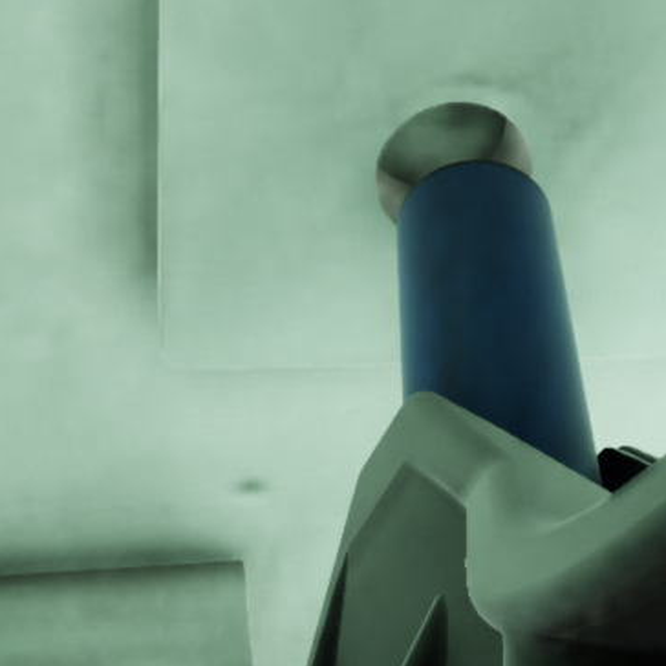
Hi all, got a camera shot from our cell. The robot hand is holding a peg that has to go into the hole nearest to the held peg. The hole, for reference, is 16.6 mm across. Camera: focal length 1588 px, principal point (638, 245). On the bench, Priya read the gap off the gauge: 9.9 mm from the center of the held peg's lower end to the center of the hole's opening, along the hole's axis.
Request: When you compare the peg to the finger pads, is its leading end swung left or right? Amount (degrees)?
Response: 1° right

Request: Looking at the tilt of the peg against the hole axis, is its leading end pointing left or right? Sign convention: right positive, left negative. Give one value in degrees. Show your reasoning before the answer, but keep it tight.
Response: Leading end at (474, 224)
30 mm back along its center line: (495, 412)
If it were straight, that would be at (537, 387)
The difference has a component of 48.5 px left
At about 11.57 px/mm, that's 48.5 / 11.57 = 4.2 mm
Its back end leans asin(4.2 / 30) = 8° that way, so its leading end points right
Final answer: 8

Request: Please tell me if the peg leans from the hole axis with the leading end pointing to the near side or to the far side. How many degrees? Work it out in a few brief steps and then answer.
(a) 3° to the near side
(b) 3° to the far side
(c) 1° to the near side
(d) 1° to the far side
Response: If it were straight, the peg would be seen about 30° from end-on
It's seen about 33° from end-on
Its back end leans 33 - 30 = 3° to the far side, so its leading end points to the near side
Final answer: a

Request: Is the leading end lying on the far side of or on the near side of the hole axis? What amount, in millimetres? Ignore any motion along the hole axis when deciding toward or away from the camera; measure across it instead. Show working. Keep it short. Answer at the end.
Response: Leading end at (474, 224), hole at (454, 175)
Gap along the axis ≈ 9.9 mm
Pushed straight in, it lands at (457, 180)
Its miss has a component of 6.2 px to the far side
Scale that way ≈ 8.18 px/mm
Offset = 6.2 / 8.18 = 0.8 mm
Final answer: 0.8 mm to the far side
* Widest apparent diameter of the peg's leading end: 156 px
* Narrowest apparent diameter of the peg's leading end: 129 px
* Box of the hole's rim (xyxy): [376, 102, 530, 242]
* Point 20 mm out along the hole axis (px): (490, 267)
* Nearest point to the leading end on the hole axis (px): (471, 218)
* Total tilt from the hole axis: 8°
